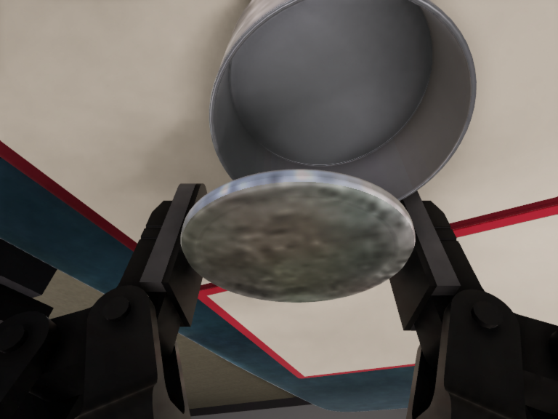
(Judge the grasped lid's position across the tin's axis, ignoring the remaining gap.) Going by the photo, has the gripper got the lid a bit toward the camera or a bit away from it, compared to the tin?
A bit away from the camera, 25 mm.
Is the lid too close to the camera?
No.
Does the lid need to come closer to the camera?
Yes.
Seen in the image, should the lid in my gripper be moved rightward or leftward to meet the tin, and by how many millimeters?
Rightward, 12 mm
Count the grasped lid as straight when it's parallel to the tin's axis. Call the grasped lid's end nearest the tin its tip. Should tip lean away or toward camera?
away
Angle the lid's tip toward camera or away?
away
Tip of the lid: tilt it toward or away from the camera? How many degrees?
Away, 5°
